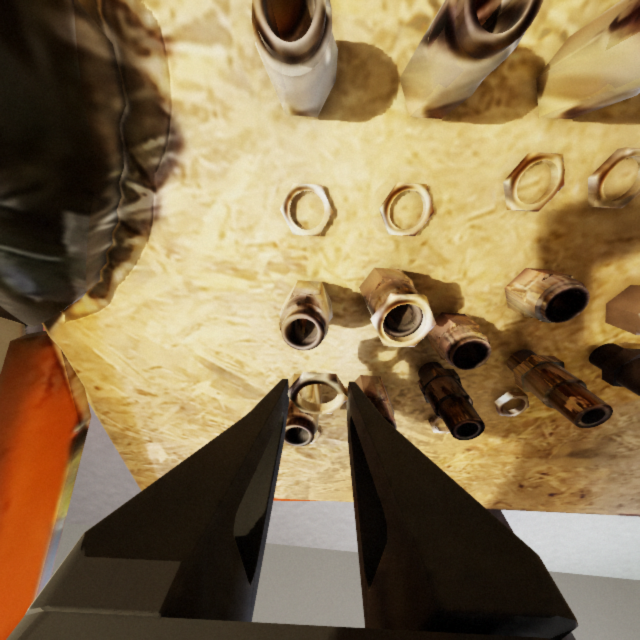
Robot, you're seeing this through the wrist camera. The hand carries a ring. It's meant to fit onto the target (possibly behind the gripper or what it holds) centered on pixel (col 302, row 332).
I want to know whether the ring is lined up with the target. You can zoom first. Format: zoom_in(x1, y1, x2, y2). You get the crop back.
zoom_in(240, 280, 430, 470)
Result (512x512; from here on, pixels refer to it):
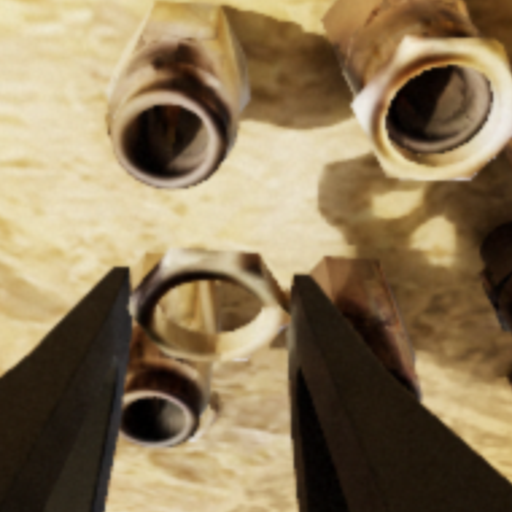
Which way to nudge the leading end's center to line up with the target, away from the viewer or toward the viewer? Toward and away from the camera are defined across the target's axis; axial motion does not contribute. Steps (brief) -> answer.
Leading end at (210,299), target at (169,140)
Gap along the axis ≈ 12.9 mm
Pushed straight on, it lands at (212,253)
Its miss has a component of 107.5 px away from the viewer
Scale that way ≈ 4.43 px/mm
Offset = 107.5 / 4.43 = 24.3 mm
Answer: toward
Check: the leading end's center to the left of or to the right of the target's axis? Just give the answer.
right
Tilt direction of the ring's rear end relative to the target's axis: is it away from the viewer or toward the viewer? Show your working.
If it were straight, the ring would be seen about 43° from end-on
It's seen about 51° from end-on
Its rear end leans 51 - 43 = 8° away from the viewer, so its leading end points toward the viewer
Answer: away
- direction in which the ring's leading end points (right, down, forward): [0.03, -0.55, 0.83]
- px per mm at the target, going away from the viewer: 4.9
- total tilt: 8 deg
